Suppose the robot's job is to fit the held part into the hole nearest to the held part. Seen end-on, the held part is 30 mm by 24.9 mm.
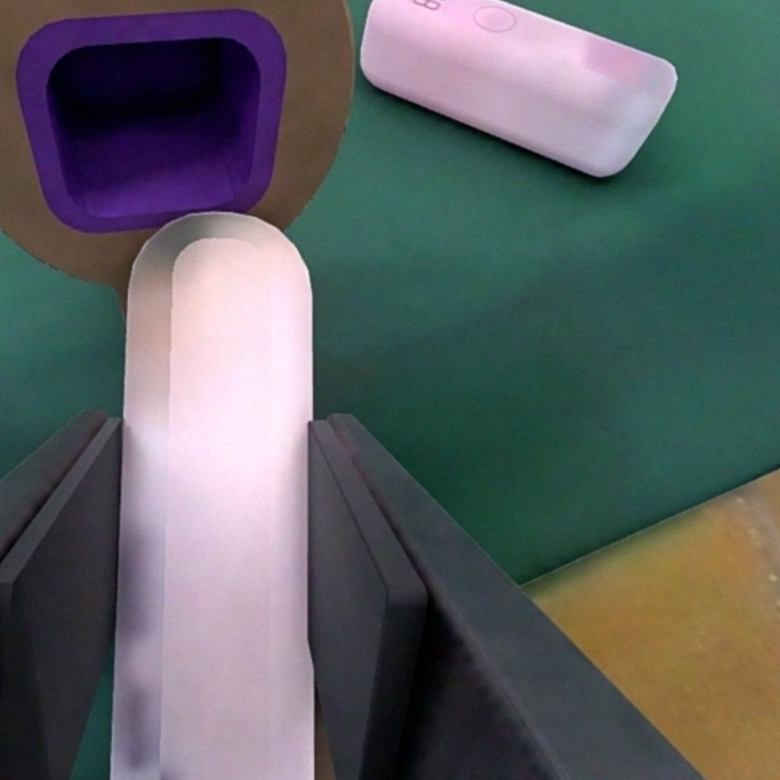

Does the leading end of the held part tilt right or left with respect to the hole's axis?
Right
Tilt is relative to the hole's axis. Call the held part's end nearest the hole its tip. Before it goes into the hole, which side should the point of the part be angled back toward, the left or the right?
It should be angled back toward the left.
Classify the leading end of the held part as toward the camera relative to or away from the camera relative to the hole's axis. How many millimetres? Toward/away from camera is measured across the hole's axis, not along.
Away, 17.6 mm
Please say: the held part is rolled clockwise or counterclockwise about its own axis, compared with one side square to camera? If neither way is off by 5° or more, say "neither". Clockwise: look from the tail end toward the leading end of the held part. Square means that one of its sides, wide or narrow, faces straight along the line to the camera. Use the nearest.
neither
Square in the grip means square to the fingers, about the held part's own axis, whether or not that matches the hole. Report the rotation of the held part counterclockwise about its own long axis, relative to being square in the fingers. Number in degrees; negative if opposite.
-3
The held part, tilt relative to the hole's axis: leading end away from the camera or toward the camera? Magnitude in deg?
Toward, 12°
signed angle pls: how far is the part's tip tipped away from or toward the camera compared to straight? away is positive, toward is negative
-12°
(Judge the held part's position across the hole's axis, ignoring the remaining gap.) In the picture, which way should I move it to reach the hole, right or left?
left
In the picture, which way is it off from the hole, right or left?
right
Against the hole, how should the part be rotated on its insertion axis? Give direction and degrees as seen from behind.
Clockwise 2°
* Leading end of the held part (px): (220, 242)
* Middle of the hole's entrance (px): (158, 138)
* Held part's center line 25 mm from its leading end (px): (217, 378)
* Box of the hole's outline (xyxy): [47, 38, 260, 216]
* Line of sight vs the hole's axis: 35°
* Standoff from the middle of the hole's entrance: 5.0 mm
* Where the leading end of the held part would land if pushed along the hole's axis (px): (214, 221)
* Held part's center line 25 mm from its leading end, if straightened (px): (251, 356)
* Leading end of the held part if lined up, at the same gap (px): (163, 160)
